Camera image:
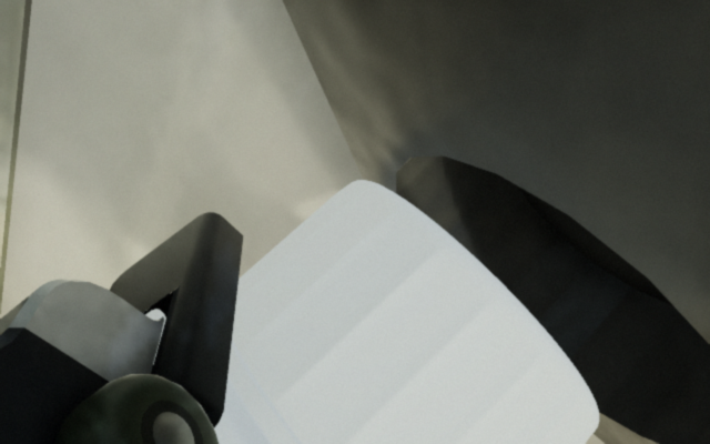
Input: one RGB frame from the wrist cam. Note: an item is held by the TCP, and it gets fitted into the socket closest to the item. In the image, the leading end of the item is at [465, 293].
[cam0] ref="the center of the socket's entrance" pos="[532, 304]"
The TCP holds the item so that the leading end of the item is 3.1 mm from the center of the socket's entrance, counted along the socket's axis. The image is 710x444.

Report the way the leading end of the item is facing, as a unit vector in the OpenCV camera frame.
[0.73, -0.67, 0.10]

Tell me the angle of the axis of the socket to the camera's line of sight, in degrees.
71.7°

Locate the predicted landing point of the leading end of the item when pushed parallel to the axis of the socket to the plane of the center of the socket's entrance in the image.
[477, 281]

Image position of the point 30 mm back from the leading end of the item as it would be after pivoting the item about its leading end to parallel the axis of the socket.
[346, 415]

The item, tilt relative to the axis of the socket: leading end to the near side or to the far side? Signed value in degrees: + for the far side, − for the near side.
-5.1

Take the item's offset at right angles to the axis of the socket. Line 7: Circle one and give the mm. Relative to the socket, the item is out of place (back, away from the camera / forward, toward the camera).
Back, away from the camera, 11 mm

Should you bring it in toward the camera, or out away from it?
In toward the camera

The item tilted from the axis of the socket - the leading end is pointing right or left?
Right

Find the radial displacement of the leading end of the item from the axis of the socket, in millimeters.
14 mm
